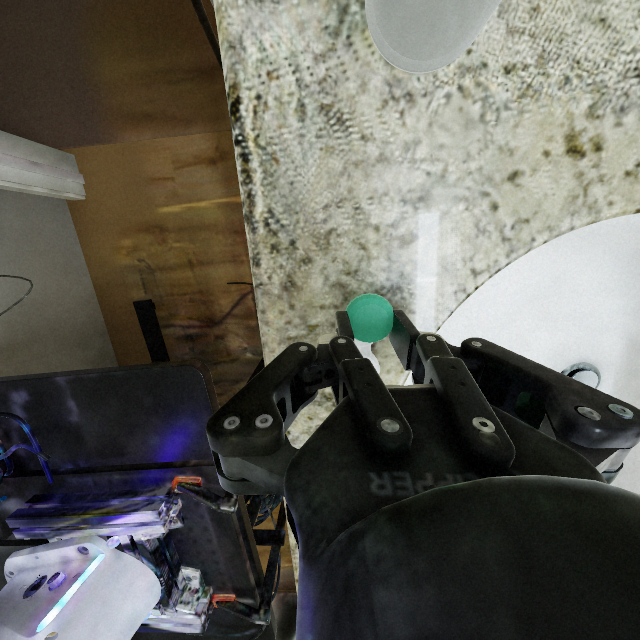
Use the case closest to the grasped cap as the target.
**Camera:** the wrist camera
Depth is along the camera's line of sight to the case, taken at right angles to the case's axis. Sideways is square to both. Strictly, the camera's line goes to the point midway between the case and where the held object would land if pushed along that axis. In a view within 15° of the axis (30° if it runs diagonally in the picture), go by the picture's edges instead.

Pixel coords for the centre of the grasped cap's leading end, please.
(368, 317)
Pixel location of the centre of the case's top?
(360, 329)
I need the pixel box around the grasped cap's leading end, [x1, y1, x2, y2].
[343, 292, 393, 340]
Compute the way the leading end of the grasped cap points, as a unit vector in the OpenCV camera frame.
[0.05, -0.27, 0.96]
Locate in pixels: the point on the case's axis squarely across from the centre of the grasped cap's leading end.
(361, 333)
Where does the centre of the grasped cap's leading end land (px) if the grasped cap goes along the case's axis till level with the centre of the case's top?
(367, 313)
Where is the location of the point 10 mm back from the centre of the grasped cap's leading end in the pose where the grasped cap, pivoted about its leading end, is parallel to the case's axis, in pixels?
(370, 321)
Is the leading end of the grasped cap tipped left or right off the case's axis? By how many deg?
left, 0.8°
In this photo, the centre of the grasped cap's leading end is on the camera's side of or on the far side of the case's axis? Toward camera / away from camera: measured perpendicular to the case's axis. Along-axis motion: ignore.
camera's side
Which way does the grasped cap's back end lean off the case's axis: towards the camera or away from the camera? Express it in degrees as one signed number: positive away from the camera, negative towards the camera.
-0.8
